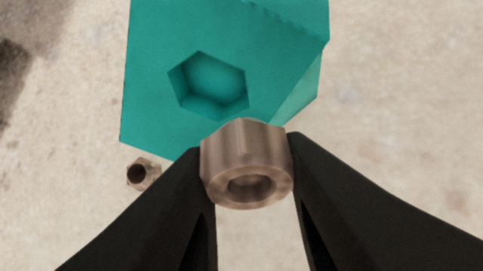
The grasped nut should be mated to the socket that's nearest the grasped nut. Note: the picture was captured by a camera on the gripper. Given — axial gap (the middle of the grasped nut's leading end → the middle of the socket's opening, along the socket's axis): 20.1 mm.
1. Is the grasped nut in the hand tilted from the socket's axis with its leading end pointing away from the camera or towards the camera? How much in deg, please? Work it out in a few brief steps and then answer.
Leading end at x=243, y=135
10 mm back along its center line: x=247, y=168
If it were straight, that would be at x=236, y=168
The difference has a component of 1.9 px towards the camera
At about 2.55 px/mm, that's 1.9 / 2.55 = 0.7 mm
Its back end leans asin(0.7 / 10) = 4° that way, so its leading end points away from the camera
Answer: away, 4°

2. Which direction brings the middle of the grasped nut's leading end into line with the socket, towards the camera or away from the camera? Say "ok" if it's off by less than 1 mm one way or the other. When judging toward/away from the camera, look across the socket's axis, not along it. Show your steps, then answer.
Leading end at x=243, y=135, socket at x=209, y=90
Gap along the axis ≈ 20.1 mm
Pushed straight in, it lands at x=255, y=85
Its miss has a component of 19.6 px towards the camera
Scale that way ≈ 2.52 px/mm
Offset = 19.6 / 2.52 = 7.8 mm
Answer: away

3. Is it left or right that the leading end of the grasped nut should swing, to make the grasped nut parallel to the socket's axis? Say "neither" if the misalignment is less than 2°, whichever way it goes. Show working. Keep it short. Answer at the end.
Leading end at x=243, y=135
10 mm back along its center line: x=247, y=168
If it were straight, that would be at x=236, y=168
The difference has a component of 10.9 px right
At about 4.39 px/mm, that's 10.9 / 4.39 = 2.5 mm
Its back end leans asin(2.5 / 10) = 14° that way, so its leading end points left
Answer: right

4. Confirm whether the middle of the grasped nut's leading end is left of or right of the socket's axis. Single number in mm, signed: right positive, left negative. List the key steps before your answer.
Leading end at x=243, y=135, socket at x=209, y=90
Gap along the axis ≈ 20.1 mm
Pushed straight in, it lands at x=255, y=85
Its miss has a component of 42.7 px right
Scale that way ≈ 3.32 px/mm
Offset = 42.7 / 3.32 = 12.9 mm
Answer: 12.9

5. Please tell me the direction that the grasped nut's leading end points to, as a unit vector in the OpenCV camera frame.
[-0.08, -0.74, 0.66]

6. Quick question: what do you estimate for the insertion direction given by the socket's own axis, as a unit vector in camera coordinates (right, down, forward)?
[0.18, -0.74, 0.65]

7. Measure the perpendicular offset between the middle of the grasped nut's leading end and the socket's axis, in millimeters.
15.0 mm
